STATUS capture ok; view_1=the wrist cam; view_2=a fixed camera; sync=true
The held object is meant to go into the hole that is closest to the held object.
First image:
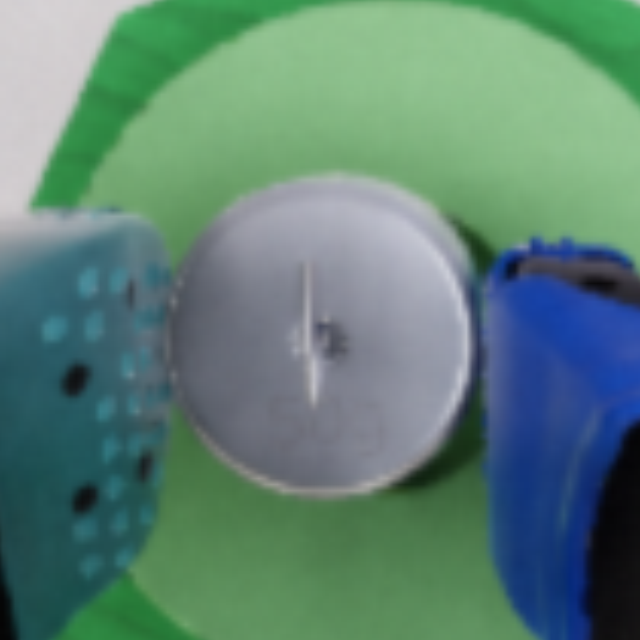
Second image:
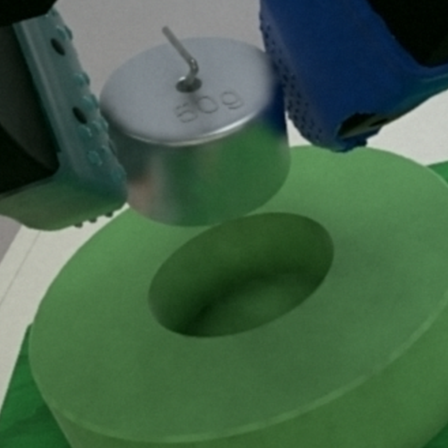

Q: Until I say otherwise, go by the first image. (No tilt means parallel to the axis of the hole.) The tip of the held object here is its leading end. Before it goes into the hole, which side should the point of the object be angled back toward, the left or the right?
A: It should be angled back toward the right.
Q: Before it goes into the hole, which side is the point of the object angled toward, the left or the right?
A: It's angled toward the left.
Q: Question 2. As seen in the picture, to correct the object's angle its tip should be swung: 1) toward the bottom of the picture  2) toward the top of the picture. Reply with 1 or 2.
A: 1
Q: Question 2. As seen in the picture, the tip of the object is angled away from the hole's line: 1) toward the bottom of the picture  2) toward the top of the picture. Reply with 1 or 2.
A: 2
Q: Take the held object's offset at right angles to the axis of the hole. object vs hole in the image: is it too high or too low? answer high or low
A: high
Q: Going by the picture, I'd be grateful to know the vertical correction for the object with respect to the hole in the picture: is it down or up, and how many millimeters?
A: Down, 1.4 mm
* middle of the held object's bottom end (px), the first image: [339, 319]
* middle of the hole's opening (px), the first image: [372, 343]
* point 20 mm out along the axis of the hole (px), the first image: [321, 333]
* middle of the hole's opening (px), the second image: [239, 271]
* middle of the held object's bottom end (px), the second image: [204, 172]
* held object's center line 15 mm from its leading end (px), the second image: [188, 83]
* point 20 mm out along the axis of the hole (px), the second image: [195, 160]
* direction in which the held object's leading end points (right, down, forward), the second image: [0.12, 0.70, 0.70]
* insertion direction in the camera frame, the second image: [0.31, 0.75, 0.58]
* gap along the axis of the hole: 16.9 mm
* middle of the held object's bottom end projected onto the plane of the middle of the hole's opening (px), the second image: [241, 264]
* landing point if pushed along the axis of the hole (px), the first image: [381, 329]
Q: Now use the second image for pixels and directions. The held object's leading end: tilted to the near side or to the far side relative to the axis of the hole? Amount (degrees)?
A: 9 deg to the far side
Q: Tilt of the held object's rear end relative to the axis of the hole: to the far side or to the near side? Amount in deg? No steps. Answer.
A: 9 deg to the near side
